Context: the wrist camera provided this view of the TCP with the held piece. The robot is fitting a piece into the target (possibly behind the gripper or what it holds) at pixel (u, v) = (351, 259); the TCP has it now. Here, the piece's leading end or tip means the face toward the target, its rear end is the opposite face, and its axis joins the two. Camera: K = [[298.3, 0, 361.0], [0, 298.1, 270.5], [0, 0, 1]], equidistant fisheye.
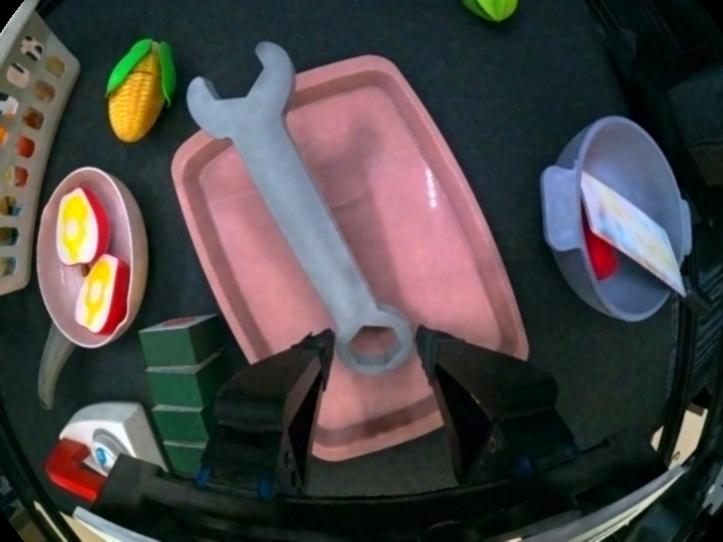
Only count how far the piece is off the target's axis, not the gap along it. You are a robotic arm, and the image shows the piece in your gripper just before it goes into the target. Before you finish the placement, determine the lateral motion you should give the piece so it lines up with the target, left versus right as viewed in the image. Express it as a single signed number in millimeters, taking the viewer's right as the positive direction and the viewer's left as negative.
+17.5 mm
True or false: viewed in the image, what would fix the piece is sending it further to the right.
True
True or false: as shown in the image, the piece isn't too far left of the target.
False
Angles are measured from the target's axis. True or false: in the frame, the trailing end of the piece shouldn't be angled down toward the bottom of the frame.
True
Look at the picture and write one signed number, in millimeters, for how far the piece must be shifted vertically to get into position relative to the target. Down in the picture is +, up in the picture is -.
+13.5 mm
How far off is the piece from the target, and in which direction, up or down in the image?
13.5 mm up
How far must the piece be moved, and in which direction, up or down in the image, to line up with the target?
13.5 mm down
